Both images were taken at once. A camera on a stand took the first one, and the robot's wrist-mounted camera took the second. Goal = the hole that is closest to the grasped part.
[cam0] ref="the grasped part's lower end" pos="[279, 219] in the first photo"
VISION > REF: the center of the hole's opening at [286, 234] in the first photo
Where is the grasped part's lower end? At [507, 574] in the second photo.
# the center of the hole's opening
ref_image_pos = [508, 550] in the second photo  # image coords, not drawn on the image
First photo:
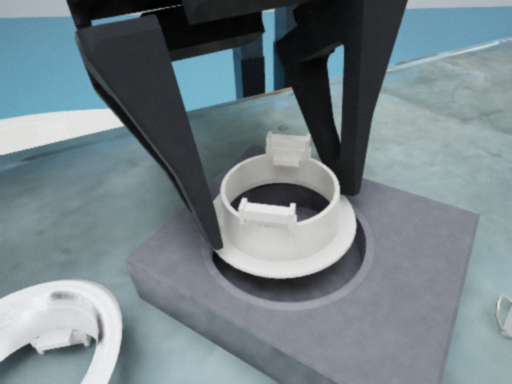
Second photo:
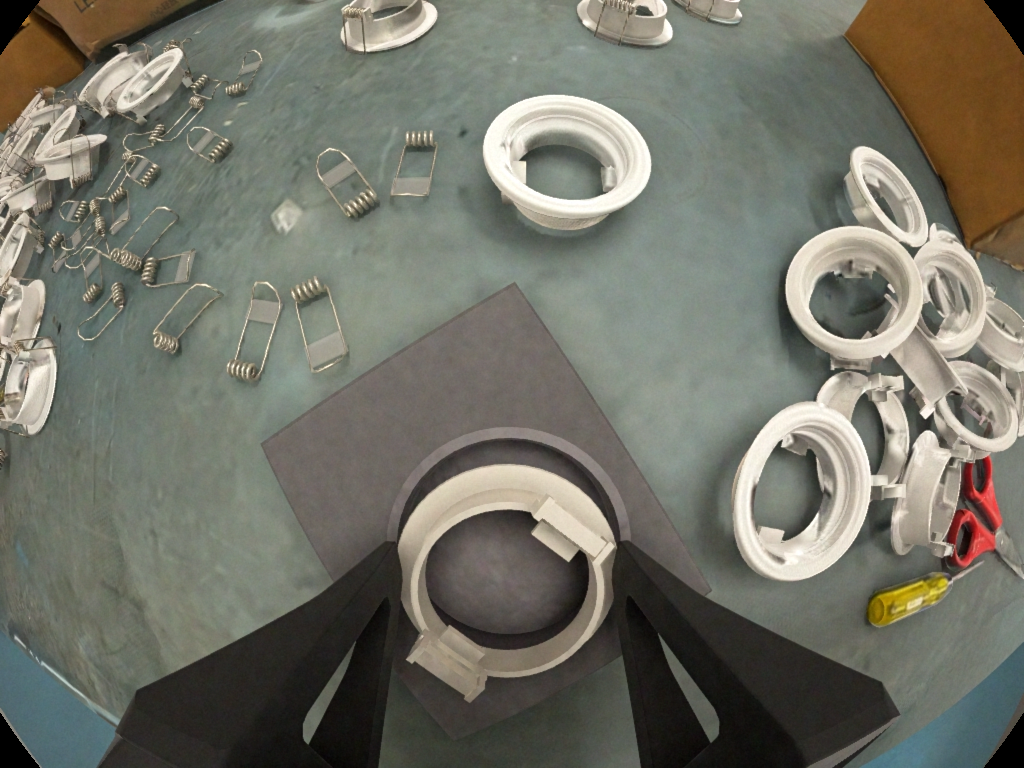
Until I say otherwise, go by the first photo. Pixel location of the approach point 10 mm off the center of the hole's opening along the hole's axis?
[286, 216]

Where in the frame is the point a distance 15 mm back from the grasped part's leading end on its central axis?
[279, 191]

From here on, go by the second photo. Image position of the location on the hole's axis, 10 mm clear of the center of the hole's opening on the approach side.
[508, 558]

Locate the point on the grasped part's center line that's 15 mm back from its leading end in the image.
[507, 592]

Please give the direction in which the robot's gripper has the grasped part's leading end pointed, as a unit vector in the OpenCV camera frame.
[-0.01, 0.15, 0.99]

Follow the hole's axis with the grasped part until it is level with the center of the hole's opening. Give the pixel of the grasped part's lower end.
[507, 571]

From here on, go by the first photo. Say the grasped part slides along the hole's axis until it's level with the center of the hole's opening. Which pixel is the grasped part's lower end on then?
[279, 224]

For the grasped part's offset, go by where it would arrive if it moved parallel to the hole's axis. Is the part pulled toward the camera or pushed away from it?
pushed

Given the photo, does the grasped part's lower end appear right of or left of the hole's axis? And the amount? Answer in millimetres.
3 mm left

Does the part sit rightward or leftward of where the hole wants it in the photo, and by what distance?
Leftward, 3 mm

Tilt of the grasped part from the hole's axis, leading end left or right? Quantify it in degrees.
1° right
